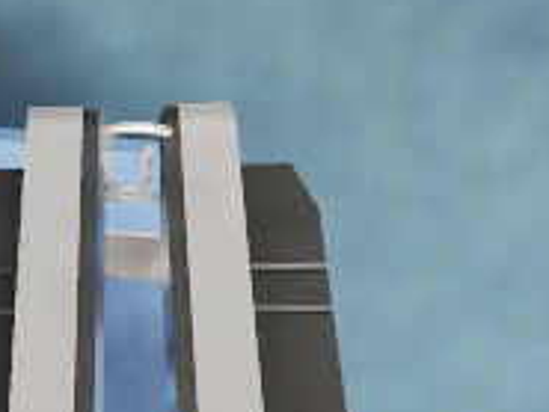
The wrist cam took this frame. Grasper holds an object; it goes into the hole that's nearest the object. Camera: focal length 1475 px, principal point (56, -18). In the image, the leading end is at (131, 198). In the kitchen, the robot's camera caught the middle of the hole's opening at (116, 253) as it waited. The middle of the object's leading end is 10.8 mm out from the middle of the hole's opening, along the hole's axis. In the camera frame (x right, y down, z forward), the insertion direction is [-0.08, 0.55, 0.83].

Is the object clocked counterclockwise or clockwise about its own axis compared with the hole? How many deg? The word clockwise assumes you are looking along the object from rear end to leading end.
Counterclockwise, 3°

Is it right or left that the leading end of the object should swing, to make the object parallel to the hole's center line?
Left

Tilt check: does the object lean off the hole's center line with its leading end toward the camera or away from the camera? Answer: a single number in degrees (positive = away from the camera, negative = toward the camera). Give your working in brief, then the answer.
If it were straight, the object would be seen about 26° from end-on
It's seen about 12° from end-on
Its rear end leans 26 - 12 = 14° toward the camera, so its leading end points away from the camera
So: 14
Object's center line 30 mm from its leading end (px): (132, 126)
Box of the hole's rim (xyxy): [63, 229, 168, 277]
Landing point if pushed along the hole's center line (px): (120, 240)
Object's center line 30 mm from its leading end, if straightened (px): (171, 55)
